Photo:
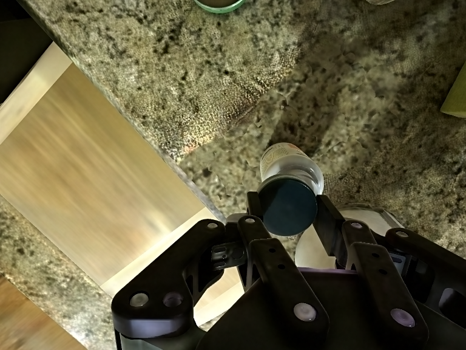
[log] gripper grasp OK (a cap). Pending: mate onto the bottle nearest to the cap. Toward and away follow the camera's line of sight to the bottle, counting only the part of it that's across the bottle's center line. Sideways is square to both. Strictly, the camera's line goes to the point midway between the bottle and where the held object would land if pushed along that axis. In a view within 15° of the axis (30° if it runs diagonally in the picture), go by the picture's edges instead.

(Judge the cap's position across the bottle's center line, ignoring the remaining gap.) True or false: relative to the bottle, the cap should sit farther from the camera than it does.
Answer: True
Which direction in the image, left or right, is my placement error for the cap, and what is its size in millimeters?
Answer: Left, 11.6 mm
